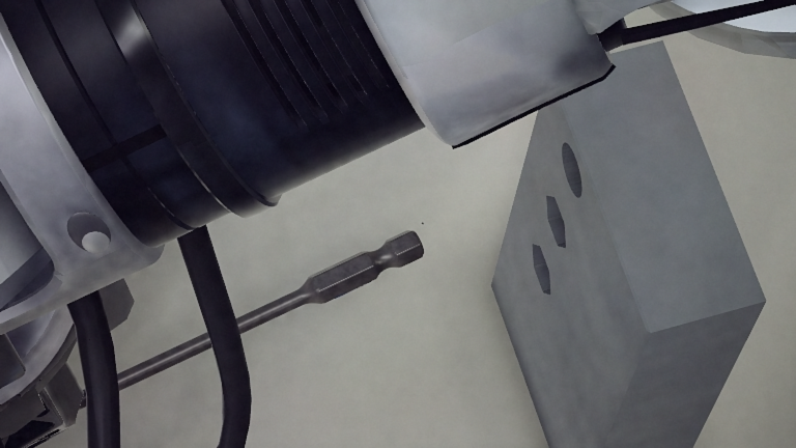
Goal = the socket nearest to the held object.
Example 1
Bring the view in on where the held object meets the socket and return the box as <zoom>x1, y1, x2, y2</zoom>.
<zoom>230, 40, 590, 400</zoom>
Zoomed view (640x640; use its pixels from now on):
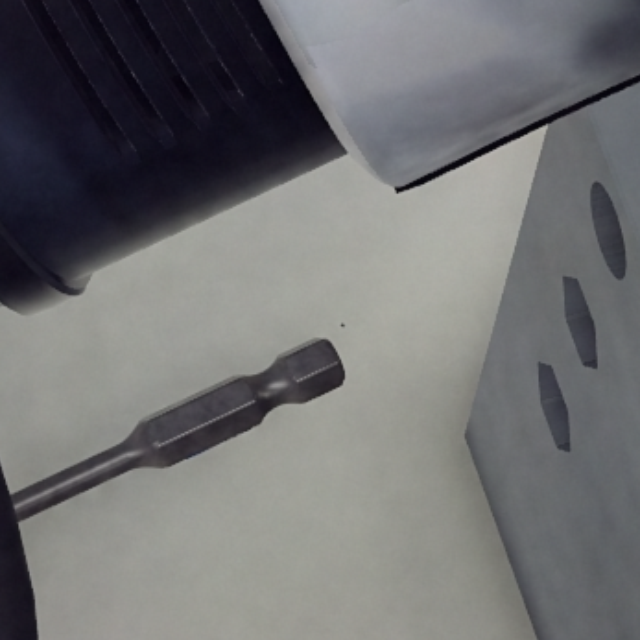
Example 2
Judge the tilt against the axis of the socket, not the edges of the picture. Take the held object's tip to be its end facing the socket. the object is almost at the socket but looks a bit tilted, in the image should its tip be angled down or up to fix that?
its tip should be angled down.
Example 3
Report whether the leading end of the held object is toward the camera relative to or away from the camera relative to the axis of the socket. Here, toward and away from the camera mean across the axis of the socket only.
away
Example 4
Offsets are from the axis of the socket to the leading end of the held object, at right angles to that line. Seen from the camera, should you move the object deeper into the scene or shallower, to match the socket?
Shallower
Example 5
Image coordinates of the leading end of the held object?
(335, 358)
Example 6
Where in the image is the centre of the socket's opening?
(580, 322)
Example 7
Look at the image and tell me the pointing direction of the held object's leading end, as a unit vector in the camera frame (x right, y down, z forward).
[0.89, -0.41, 0.21]
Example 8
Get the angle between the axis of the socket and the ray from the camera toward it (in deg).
76
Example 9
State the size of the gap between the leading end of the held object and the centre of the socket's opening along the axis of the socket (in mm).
30.2
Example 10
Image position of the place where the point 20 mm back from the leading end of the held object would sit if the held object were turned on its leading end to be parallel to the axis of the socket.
(180, 399)
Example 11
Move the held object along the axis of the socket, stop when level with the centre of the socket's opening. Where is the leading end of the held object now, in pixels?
(566, 297)
